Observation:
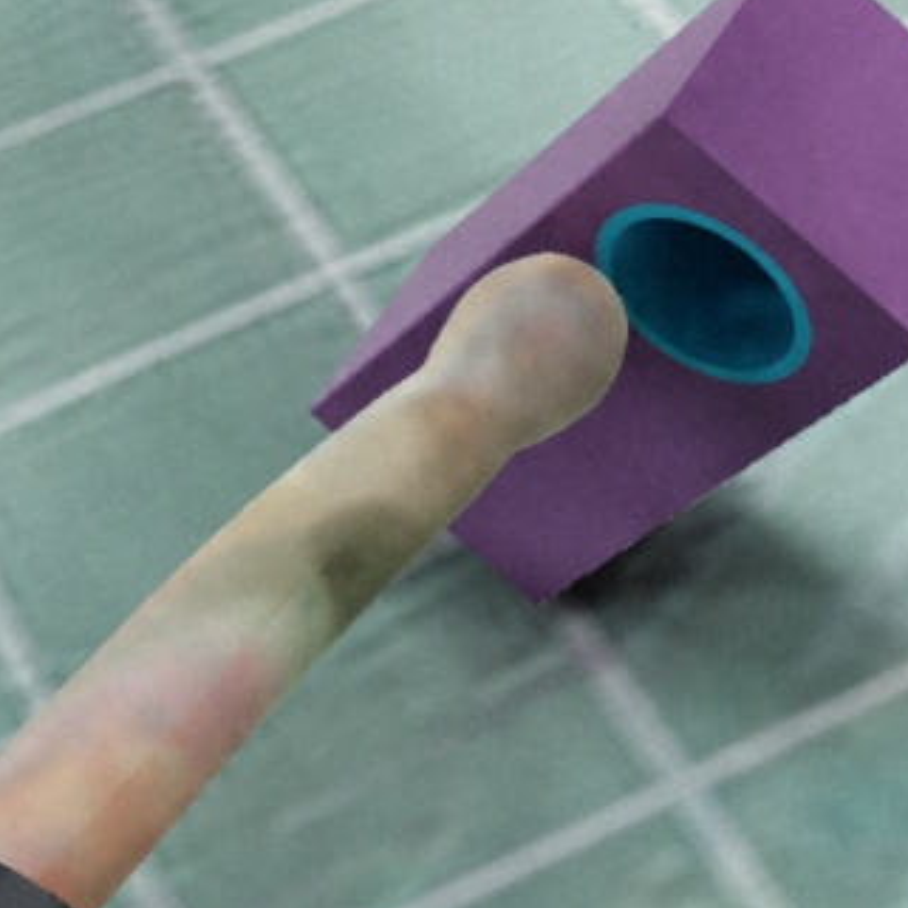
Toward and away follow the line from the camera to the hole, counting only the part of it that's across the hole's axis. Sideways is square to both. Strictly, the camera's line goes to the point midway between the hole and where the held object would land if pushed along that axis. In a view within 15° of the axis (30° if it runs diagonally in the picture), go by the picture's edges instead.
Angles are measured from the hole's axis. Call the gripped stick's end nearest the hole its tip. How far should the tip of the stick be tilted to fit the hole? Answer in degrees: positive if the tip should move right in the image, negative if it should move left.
-6.6°
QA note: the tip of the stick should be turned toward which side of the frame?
Left
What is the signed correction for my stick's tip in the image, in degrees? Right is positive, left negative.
-6.6°
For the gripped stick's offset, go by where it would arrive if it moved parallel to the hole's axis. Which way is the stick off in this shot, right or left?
It's off to the left.
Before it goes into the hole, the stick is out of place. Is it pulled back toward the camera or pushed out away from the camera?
Pushed out
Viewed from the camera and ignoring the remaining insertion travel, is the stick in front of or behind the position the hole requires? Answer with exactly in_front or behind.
behind
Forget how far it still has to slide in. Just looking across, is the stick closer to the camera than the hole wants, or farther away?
farther away
